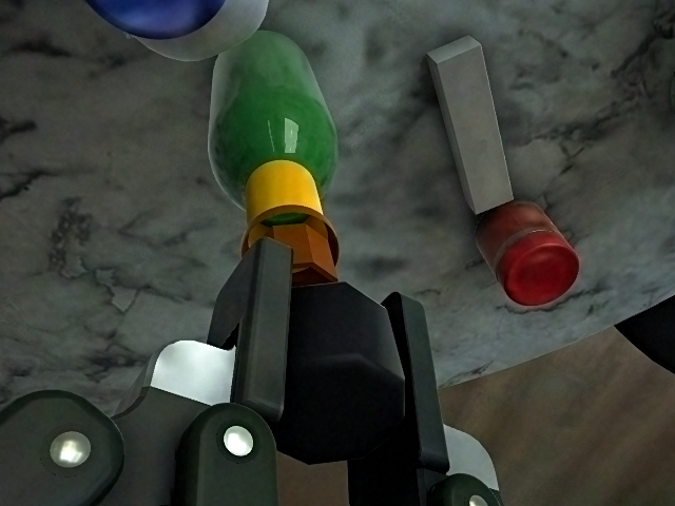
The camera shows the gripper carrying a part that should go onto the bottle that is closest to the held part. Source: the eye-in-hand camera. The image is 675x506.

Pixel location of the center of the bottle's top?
[297, 297]
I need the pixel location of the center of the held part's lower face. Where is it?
[322, 331]
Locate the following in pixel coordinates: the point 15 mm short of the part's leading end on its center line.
[328, 389]
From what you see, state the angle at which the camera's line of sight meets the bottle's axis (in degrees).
39 degrees
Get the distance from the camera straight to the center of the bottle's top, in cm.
14.2 cm
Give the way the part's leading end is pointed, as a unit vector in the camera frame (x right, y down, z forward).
[-0.09, -0.55, 0.83]
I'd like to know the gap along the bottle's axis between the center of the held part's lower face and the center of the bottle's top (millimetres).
28.2 mm
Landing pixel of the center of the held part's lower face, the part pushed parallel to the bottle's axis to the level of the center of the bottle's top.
[306, 251]
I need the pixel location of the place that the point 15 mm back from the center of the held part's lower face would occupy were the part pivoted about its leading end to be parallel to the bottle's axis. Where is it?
[333, 389]
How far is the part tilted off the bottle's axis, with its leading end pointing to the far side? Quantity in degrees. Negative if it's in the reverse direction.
+1
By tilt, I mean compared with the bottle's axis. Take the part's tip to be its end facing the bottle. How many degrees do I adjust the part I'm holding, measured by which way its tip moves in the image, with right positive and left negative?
-3°
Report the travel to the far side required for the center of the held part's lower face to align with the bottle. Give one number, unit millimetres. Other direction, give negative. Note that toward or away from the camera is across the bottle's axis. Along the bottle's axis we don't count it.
+13.1
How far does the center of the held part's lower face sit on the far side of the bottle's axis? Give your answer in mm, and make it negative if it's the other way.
-13.1
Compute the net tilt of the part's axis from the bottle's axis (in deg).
4 degrees
